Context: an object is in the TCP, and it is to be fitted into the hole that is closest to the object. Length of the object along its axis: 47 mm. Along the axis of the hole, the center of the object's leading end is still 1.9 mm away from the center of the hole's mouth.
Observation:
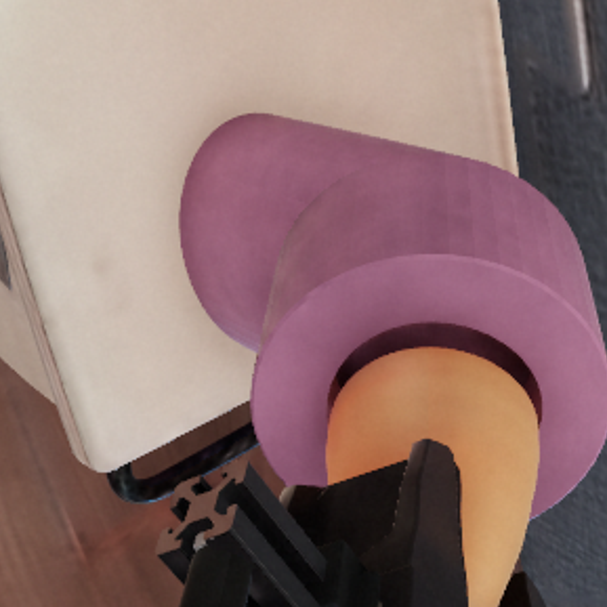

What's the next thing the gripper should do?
Move the object 2.3 mm to the near side. Then slide it straight in.
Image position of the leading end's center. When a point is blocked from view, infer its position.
[431, 432]
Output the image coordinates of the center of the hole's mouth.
[432, 415]
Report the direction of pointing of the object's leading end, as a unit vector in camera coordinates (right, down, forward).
[0.04, -0.59, 0.81]
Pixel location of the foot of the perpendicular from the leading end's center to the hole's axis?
[432, 421]
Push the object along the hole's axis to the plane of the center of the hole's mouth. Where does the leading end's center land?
[431, 425]
